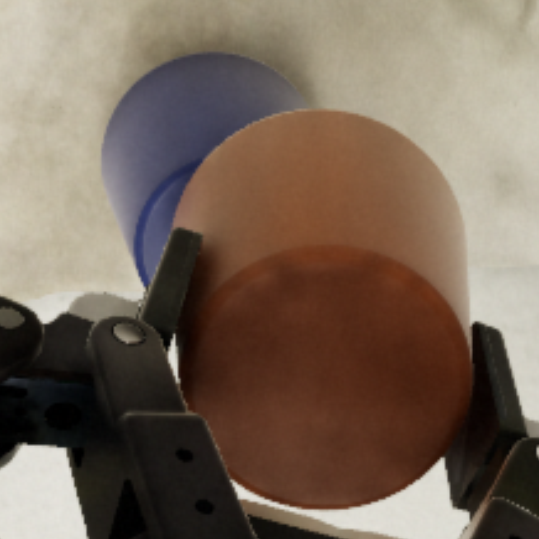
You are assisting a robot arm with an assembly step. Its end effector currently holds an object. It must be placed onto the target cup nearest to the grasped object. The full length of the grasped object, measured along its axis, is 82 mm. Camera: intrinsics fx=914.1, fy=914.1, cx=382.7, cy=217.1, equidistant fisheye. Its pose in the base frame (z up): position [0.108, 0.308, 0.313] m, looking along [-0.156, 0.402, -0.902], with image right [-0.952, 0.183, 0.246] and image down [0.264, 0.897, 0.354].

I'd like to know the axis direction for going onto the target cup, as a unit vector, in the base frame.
[0.00, 0.00, -1.00]
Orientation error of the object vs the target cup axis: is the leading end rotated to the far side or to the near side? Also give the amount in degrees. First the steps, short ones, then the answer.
If it were straight, the object would be seen about 26° from end-on
It's seen about 17° from end-on
Its tail end leans 26 - 17 = 9° to the near side, so its leading end points to the far side
Answer: Far side, 9°
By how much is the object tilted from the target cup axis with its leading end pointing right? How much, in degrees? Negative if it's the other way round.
+7
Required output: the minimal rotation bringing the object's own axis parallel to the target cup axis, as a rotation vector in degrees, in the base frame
[-8, -8, 0]
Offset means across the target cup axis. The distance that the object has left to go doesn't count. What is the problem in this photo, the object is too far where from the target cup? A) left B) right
B
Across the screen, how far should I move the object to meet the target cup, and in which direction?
20.9 mm to the left
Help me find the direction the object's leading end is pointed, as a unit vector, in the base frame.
[-0.14, 0.14, -0.98]
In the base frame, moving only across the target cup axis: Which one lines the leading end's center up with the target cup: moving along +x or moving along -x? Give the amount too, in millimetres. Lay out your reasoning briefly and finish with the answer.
Move right ≈ -20.9 mm, along [-1.00, -0.08, 0.00]
Move to the far side ≈ -5.6 mm, along [-0.08, 1.00, 0.00]
x: -20.9 × -1.0 + -5.6 × -0.08 = 21.3 mm
Answer: +x, 21.3 mm
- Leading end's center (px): (318, 254)
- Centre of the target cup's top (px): (233, 249)
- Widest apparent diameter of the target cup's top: 194 px
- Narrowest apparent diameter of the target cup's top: 176 px
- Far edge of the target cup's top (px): (264, 330)
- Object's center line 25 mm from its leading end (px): (320, 286)
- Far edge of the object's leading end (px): (360, 382)
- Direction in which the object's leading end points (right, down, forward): [-0.09, -0.26, 0.96]
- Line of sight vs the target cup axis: 23°
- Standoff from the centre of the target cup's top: 8.9 mm
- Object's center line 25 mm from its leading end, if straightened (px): (337, 295)
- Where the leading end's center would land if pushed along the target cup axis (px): (312, 242)
